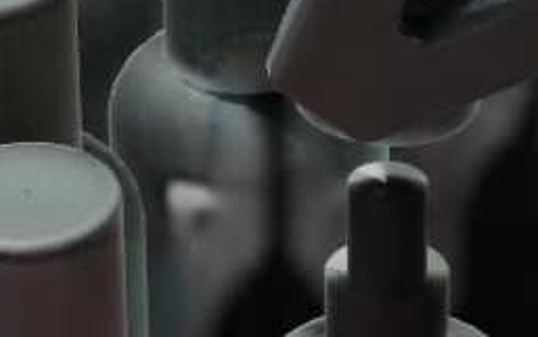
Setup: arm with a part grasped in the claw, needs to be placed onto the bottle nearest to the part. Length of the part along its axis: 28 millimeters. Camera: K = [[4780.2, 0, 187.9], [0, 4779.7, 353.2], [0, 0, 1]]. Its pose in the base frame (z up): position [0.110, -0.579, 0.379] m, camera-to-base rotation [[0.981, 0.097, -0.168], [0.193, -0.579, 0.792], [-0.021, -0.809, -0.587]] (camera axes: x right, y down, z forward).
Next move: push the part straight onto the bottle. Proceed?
Not yet. Tilt the part's back end 3° left, pivoting on its leading end. Then slide it straight on.

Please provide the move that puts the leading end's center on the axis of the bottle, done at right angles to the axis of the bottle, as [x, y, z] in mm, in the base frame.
[0.2, 0.4, 0.0]

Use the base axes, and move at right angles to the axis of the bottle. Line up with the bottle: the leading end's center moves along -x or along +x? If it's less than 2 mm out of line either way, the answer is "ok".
ok

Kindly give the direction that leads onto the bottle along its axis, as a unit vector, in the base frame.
[0.00, 0.00, -1.00]

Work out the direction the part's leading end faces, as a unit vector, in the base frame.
[-0.06, -0.03, -1.00]
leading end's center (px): (385,97)
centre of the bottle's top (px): (387,183)
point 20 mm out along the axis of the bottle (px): (387,30)
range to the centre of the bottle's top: 53.0 cm
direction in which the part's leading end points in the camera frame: [-0.04, 0.82, 0.57]
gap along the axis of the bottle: 11.6 mm
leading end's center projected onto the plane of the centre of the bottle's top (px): (385,185)
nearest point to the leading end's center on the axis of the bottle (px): (387,95)
